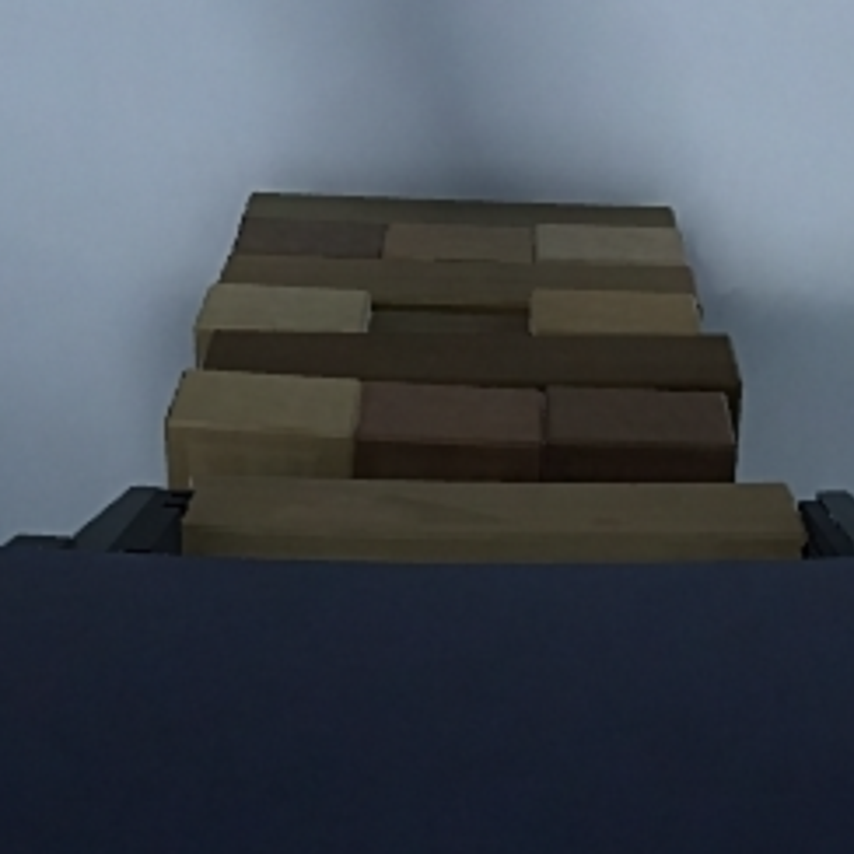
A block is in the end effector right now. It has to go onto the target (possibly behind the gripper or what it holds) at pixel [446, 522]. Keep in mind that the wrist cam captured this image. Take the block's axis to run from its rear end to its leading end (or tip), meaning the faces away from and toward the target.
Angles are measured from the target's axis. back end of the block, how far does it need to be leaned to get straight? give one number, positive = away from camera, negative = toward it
+7°
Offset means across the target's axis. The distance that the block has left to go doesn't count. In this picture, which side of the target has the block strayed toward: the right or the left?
It has strayed toward the right.
